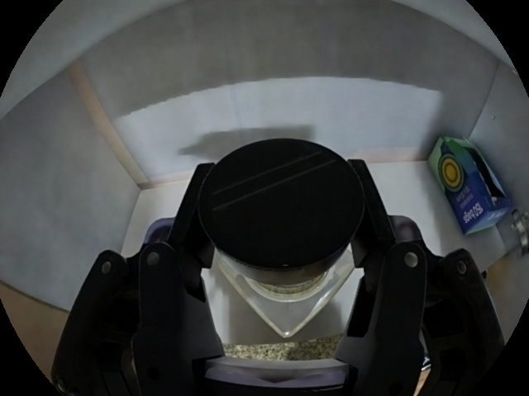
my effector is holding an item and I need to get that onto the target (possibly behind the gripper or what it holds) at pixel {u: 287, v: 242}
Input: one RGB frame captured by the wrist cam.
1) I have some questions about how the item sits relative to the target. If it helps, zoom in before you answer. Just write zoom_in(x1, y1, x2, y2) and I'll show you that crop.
zoom_in(190, 140, 400, 350)
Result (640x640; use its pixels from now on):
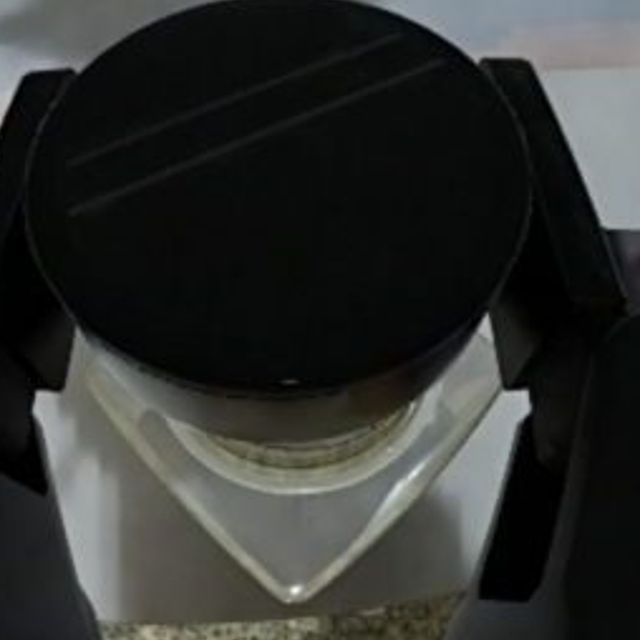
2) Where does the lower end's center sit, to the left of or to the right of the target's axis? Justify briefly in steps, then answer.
Lower end at (280, 236), target at (297, 310)
Gap along the axis ≈ 23.6 mm
Pushed straight on, it lands at (283, 310)
Its miss has a component of 14.1 px to the left
Scale that way ≈ 6.15 px/mm
Offset = 14.1 / 6.15 = 2.3 mm
Answer: Left
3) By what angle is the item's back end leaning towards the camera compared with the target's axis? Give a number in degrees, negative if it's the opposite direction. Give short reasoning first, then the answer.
If it were straight, the item would be seen about 31° from end-on
It's seen about 34° from end-on
Its back end leans 34 - 31 = 3° further from the camera, so its lower end points nearer to the camera
Answer: -3
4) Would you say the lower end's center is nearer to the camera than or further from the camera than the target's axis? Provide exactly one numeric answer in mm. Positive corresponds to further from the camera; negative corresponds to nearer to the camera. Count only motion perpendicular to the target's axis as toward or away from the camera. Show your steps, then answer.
Lower end at (280, 236), target at (297, 310)
Gap along the axis ≈ 23.6 mm
Pushed straight on, it lands at (283, 310)
Its miss has a component of 0.3 px further from the camera
Scale that way ≈ 5.58 px/mm
Offset = 0.3 / 5.58 = 0.1 mm
Answer: 0.1
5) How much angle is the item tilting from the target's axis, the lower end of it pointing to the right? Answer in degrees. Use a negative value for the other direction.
0
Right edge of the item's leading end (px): (485, 227)
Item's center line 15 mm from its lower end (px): (276, 158)
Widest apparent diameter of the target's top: 296 px
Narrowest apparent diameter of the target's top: 268 px
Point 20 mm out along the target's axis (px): (298, 250)
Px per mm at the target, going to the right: 6.1
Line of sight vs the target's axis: 24°
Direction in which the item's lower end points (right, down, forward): [0.10, 0.64, 0.76]
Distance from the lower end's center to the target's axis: 2.3 mm
